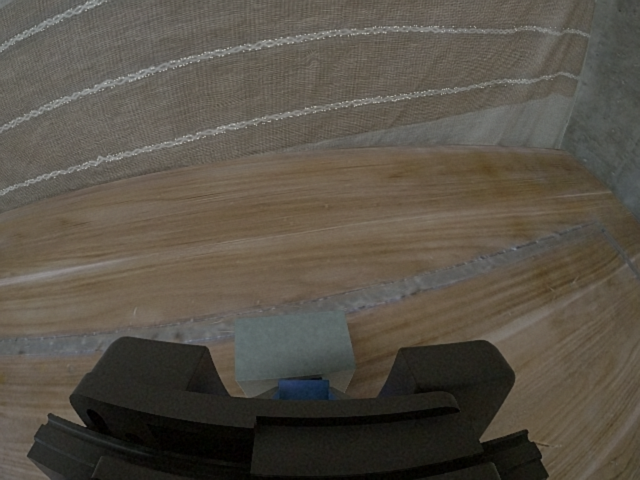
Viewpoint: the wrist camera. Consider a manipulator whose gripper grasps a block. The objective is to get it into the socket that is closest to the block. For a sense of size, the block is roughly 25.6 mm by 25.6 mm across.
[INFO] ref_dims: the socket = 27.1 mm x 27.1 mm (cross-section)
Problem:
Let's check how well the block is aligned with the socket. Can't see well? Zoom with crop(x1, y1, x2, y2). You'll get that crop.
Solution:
crop(220, 310, 330, 420)
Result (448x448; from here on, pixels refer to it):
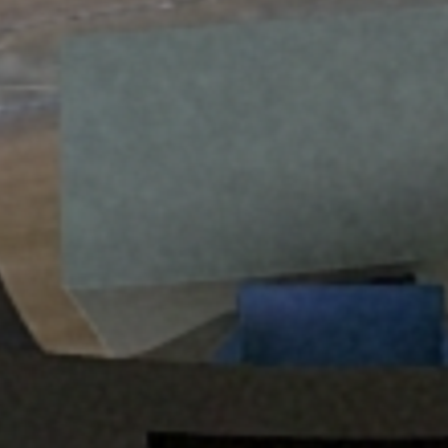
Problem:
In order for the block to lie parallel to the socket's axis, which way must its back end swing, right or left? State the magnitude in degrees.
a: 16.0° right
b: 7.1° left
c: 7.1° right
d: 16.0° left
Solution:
c
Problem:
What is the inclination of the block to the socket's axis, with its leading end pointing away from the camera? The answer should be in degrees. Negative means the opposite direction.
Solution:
-0.4
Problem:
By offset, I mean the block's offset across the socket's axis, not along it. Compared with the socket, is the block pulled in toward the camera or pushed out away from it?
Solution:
Pulled in
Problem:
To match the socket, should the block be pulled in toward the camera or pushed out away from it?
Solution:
Pushed out
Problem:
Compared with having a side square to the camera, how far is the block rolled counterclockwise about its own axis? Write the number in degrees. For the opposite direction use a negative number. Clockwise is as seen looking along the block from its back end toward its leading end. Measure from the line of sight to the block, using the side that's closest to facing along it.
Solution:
+0.5
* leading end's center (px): [342, 309]
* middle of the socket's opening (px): [336, 308]
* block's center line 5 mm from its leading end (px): [342, 344]
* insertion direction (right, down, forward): [-0.15, -0.72, 0.68]
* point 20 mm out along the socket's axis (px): [354, 439]
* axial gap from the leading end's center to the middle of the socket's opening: 4.1 mm
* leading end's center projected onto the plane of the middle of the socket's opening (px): [338, 280]
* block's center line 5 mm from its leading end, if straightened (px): [347, 344]
